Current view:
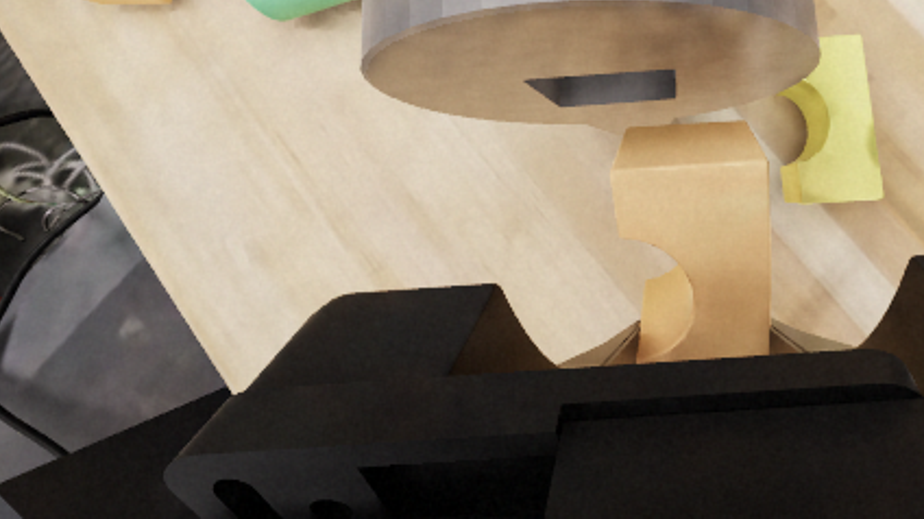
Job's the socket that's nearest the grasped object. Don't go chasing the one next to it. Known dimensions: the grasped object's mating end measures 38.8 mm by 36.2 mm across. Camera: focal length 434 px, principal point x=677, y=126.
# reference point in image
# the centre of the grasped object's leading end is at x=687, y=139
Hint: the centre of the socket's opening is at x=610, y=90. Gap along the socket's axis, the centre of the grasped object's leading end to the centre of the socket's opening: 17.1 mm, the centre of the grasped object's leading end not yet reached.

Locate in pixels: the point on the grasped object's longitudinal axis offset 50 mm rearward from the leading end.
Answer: x=697, y=290
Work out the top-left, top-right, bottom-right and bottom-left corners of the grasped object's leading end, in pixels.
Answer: x=624, y=124, x=746, y=115, x=770, y=160, x=608, y=171
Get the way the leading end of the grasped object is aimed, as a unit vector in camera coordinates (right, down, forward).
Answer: [-0.07, -0.94, -0.32]
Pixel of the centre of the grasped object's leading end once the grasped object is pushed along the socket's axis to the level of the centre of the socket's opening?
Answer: x=682, y=79
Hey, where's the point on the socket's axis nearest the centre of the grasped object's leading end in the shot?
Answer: x=613, y=148
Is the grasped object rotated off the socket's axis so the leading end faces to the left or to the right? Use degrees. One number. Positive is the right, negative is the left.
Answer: -2
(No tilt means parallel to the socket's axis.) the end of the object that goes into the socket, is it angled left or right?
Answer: left
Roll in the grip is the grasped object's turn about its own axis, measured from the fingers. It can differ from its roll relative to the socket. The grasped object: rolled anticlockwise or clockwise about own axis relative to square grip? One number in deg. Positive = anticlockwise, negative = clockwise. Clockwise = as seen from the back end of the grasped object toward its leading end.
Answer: 0
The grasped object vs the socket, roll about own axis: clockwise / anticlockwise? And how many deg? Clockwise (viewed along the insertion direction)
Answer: anticlockwise, 2°
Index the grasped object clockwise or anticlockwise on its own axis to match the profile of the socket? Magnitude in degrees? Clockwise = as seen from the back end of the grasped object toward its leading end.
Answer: clockwise, 2°
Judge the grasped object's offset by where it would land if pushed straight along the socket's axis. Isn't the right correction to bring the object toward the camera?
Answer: No
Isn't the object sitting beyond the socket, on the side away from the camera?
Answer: No
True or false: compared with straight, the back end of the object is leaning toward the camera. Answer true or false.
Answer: false
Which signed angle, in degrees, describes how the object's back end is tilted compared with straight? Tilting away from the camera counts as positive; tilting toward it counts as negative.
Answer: +27°
